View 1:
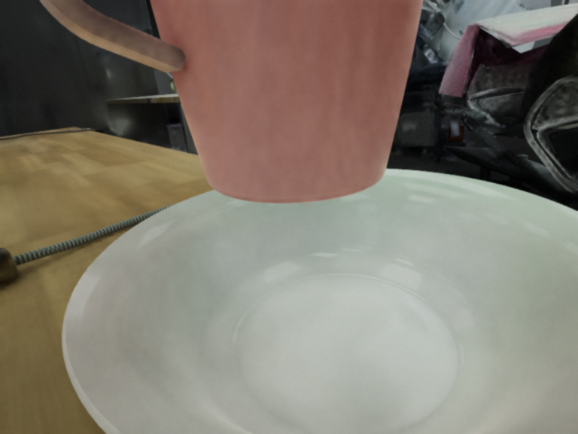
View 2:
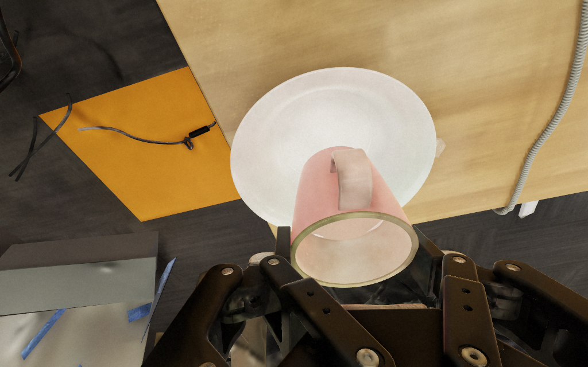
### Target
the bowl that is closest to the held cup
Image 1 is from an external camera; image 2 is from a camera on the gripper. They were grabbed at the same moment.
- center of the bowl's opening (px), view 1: [337, 230]
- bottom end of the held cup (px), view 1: [295, 175]
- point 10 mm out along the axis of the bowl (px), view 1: [336, 202]
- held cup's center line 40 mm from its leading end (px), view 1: [287, 15]
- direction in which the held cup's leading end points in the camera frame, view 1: [0.05, 0.92, 0.39]
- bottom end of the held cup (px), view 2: [336, 174]
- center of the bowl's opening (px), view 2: [332, 171]
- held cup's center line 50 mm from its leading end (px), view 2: [347, 231]
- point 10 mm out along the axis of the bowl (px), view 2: [333, 179]
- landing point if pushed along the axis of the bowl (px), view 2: [331, 156]
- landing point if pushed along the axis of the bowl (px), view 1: [301, 243]
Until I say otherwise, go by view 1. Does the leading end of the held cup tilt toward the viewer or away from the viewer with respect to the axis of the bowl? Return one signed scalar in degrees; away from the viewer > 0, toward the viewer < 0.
0
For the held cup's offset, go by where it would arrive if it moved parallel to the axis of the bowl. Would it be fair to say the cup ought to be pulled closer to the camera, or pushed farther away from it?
pushed
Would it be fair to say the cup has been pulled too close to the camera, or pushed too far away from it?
pulled
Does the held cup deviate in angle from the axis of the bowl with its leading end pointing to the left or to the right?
left
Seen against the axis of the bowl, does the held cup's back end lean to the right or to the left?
right
